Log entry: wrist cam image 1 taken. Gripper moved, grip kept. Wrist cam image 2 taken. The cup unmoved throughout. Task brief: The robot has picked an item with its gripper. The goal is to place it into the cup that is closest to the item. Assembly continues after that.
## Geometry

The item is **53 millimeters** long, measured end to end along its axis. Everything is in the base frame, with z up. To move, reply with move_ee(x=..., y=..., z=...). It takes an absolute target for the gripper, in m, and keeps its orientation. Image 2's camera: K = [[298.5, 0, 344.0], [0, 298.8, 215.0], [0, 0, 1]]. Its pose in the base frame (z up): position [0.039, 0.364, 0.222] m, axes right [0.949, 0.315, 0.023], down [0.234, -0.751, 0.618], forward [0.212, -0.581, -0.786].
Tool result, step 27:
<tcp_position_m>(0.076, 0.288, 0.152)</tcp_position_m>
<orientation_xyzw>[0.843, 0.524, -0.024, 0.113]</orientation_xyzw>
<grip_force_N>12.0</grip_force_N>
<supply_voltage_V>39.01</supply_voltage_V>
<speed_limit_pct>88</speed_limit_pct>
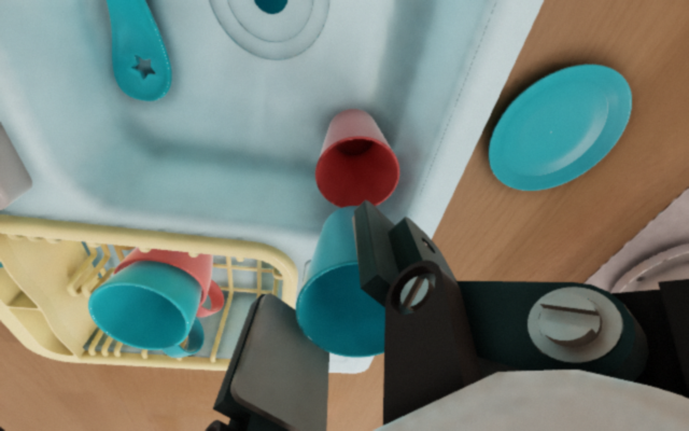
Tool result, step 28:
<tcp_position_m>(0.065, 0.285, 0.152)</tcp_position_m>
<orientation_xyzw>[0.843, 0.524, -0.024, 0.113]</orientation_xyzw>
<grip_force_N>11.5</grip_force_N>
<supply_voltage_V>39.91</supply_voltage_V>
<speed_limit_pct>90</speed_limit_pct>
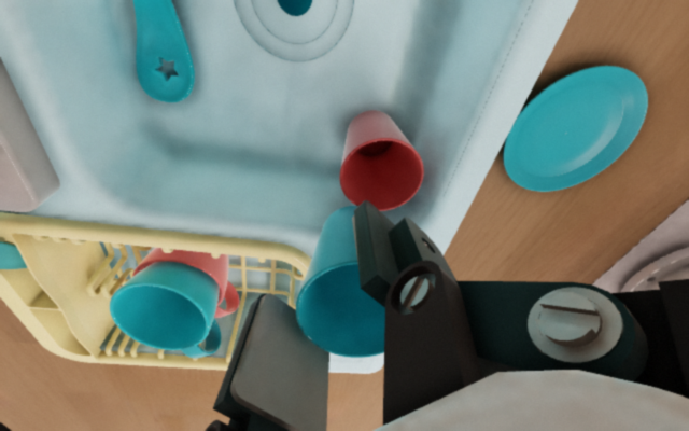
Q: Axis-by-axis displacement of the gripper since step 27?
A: (-0.011, -0.003, 0.000)
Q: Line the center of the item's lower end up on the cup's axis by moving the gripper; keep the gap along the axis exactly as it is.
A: move_ee(x=0.072, y=0.309, z=0.152)
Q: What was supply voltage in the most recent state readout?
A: 39.91 V
